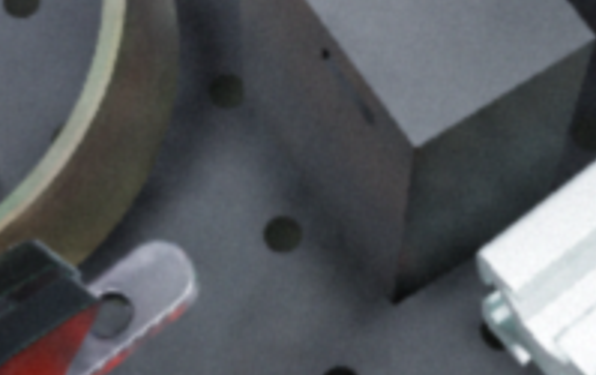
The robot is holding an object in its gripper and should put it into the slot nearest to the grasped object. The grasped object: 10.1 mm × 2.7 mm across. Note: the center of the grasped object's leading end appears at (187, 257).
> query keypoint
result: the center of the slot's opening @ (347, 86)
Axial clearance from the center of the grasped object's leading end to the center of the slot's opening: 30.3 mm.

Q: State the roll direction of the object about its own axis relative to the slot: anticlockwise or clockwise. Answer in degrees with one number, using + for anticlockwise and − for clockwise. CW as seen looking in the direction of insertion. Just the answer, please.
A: 5
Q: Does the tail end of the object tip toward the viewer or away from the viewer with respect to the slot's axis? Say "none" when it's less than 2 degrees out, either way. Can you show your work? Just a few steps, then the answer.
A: If it were straight, the object would be seen about 81° from end-on
It's seen about 87° from end-on
Its tail end leans 87 - 81 = 6° away from the viewer, so its leading end points toward the viewer
=> Away
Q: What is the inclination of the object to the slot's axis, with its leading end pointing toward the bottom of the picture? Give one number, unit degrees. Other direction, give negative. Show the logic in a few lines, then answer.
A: Leading end at (187, 257)
10 mm back along its center line: (123, 307)
If it were straight, that would be at (118, 299)
The difference has a component of 9.4 px toward the bottom of the picture
At about 8.16 px/mm, that's 9.4 / 8.16 = 1.2 mm
Its tail end leans asin(1.2 / 10) = 7° that way, so its leading end points toward the top of the picture
=> -7
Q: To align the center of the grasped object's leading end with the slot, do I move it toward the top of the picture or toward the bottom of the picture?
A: Up
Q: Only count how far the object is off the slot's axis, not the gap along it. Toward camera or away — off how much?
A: 5.6 mm toward the camera.
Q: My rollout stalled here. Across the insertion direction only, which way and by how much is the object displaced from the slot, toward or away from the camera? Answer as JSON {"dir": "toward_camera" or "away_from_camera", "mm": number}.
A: {"dir": "toward_camera", "mm": 5.6}
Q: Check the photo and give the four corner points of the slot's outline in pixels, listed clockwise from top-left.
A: (322, 44), (373, 114), (372, 128), (321, 59)
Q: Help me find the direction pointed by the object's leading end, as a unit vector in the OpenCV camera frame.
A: [0.78, -0.61, 0.11]
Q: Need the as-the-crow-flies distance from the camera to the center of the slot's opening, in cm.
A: 27.2 cm
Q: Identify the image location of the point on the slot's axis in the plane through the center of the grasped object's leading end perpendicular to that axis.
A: (147, 206)
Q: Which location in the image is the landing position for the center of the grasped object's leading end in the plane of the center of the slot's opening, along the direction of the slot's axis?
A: (389, 134)
